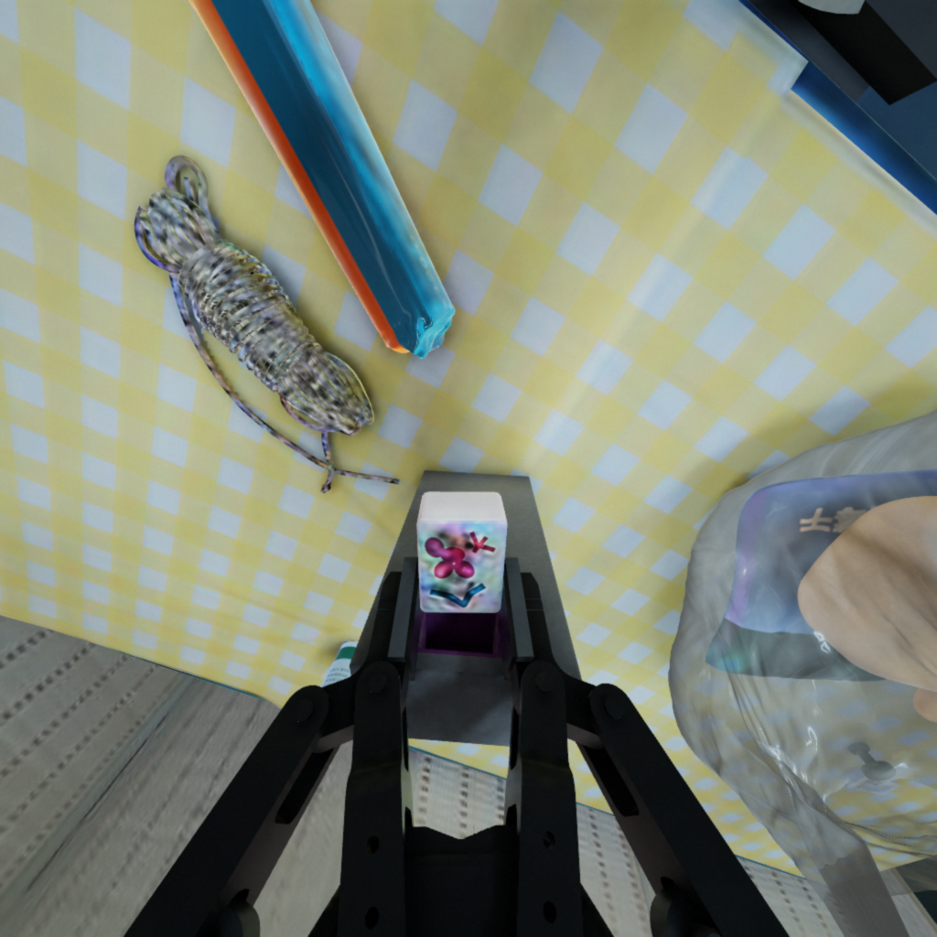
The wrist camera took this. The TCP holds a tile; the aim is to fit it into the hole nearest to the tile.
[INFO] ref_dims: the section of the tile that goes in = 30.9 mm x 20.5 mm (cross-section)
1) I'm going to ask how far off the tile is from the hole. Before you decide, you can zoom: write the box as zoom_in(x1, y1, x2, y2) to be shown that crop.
zoom_in(370, 470, 630, 730)
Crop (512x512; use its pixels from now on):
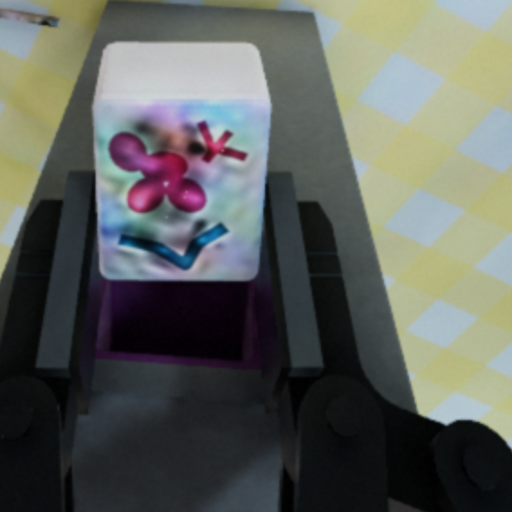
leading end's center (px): (178, 243)
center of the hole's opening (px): (177, 308)
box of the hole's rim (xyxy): [93, 262, 253, 362]
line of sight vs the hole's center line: 38°
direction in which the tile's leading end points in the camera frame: [-0.04, 0.90, 0.43]
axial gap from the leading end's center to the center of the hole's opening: 15 mm
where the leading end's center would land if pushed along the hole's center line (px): (176, 294)
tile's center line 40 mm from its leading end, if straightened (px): (186, 80)
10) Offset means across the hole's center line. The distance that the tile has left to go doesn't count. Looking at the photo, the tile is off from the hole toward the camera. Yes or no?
No
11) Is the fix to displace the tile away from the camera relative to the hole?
No
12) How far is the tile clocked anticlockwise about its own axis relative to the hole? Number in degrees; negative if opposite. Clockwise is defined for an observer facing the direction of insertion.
4
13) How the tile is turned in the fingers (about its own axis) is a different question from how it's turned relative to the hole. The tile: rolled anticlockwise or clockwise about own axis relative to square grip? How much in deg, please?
0°
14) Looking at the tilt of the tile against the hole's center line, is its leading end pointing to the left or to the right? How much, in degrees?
0°
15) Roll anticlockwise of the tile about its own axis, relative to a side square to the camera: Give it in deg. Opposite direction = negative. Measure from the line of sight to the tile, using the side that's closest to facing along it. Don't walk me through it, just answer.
2
